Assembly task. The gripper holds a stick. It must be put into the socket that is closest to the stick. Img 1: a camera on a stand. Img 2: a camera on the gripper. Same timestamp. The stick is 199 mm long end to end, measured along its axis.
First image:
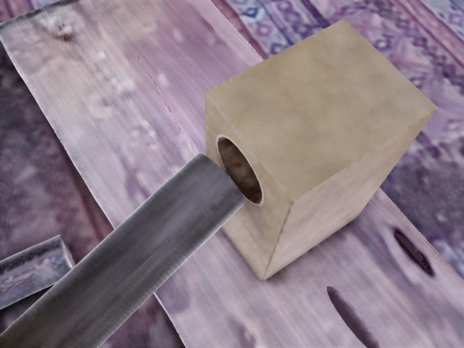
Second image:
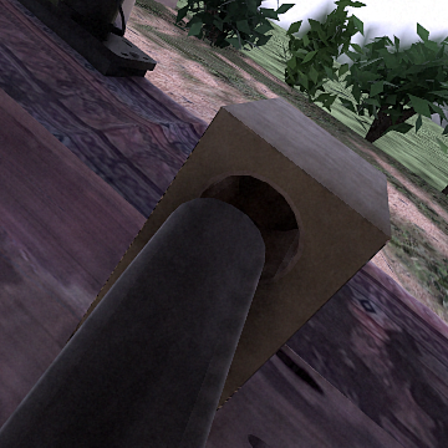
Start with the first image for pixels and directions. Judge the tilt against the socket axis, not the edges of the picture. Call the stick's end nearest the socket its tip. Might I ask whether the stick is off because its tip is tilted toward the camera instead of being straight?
Yes

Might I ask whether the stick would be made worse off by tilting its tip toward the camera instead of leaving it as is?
Yes

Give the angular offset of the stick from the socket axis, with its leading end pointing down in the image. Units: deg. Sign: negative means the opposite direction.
-13

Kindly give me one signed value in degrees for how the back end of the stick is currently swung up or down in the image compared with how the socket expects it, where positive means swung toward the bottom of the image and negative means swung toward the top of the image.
+13°

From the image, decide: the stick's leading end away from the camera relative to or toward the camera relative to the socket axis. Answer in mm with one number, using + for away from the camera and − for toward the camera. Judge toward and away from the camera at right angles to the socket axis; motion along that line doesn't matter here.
5.8
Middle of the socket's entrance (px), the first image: (239, 170)
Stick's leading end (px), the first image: (220, 178)
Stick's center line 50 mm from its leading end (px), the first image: (106, 287)
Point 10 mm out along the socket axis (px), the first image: (213, 186)
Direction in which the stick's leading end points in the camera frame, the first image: [0.70, -0.67, 0.23]
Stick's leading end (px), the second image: (213, 243)
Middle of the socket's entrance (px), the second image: (244, 228)
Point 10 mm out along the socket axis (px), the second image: (228, 245)
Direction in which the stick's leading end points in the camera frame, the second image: [0.31, -0.37, 0.88]
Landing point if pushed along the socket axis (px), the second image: (222, 235)
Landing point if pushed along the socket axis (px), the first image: (233, 171)

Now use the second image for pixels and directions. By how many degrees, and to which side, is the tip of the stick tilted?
4° to the left

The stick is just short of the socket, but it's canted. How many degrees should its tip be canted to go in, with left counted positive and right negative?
-4°
